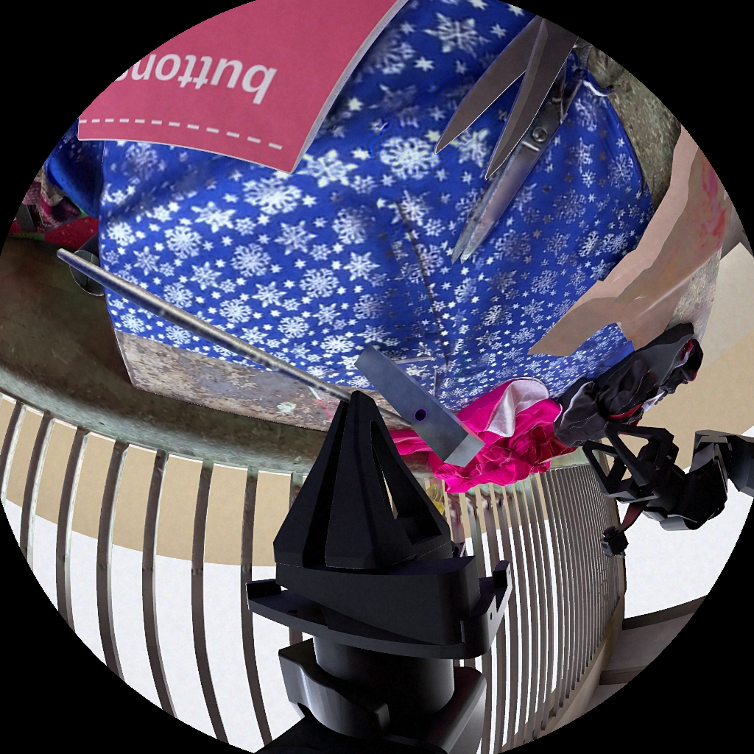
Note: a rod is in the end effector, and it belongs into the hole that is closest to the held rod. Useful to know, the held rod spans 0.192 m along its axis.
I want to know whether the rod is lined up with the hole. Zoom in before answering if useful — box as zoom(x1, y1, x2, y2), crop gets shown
zoom(370, 370, 470, 470)
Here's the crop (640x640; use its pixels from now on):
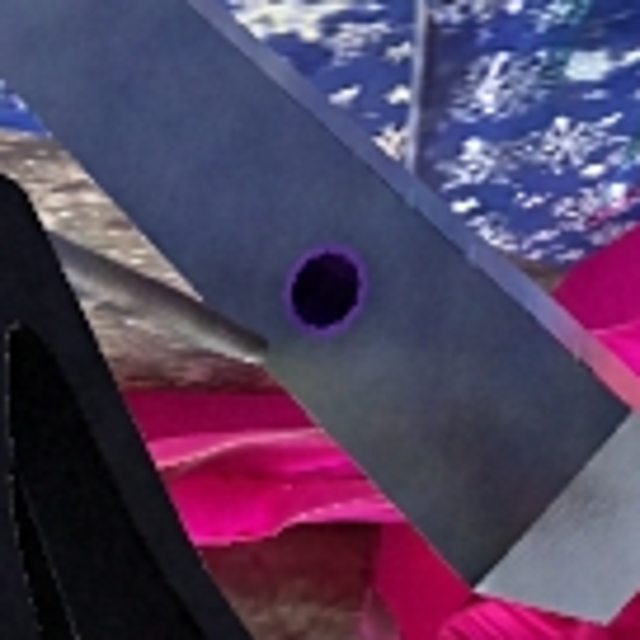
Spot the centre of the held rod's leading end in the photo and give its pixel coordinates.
x=261, y=351
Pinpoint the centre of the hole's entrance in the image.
x=325, y=289
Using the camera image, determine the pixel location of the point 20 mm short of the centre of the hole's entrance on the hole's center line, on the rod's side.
x=222, y=235
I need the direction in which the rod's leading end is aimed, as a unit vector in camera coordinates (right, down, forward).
[0.53, 0.33, 0.78]
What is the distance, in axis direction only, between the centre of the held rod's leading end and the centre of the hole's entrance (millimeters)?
0.2 mm
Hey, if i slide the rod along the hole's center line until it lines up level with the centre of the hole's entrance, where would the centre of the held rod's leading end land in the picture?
x=262, y=351
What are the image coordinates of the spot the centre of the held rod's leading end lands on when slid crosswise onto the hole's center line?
x=324, y=289
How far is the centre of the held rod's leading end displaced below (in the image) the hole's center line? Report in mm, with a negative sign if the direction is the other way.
8.6
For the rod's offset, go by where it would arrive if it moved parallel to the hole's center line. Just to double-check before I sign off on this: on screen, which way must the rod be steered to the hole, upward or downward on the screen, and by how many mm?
Upward, 8.6 mm
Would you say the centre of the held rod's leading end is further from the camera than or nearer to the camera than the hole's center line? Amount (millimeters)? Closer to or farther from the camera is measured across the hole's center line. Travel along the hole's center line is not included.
Further, 3.5 mm
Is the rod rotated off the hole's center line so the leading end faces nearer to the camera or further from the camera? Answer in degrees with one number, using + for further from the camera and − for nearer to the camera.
6
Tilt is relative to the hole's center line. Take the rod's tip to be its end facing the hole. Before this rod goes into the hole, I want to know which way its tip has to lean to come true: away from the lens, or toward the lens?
Toward the lens
